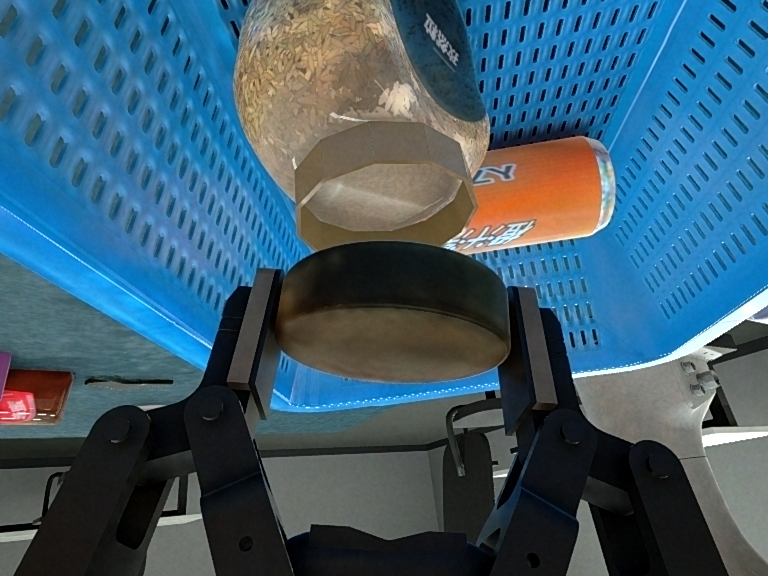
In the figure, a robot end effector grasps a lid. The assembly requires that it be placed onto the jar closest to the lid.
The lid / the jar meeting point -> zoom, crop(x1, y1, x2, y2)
crop(240, 70, 610, 440)
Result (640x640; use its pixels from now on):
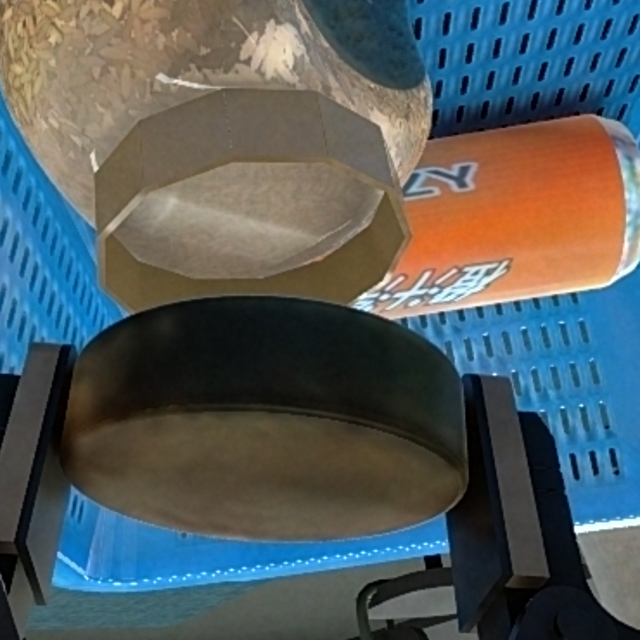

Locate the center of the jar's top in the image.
(253, 261)

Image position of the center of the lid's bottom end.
(266, 393)

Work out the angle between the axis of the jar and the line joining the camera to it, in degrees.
56 degrees

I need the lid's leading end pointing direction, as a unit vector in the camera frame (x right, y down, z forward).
[0.06, -0.89, 0.44]

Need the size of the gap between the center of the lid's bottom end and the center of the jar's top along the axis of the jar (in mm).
26.8 mm

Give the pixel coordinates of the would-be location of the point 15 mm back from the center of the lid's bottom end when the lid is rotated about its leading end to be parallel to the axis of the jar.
(277, 475)

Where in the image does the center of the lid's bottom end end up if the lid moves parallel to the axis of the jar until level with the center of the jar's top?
(249, 264)

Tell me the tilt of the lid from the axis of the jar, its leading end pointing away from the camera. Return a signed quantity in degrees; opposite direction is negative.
1

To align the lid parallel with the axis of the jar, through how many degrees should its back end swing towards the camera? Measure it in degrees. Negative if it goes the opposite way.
-1

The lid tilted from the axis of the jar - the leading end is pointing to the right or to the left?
Right

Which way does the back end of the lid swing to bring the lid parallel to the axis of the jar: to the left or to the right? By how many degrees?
Right, 10 degrees
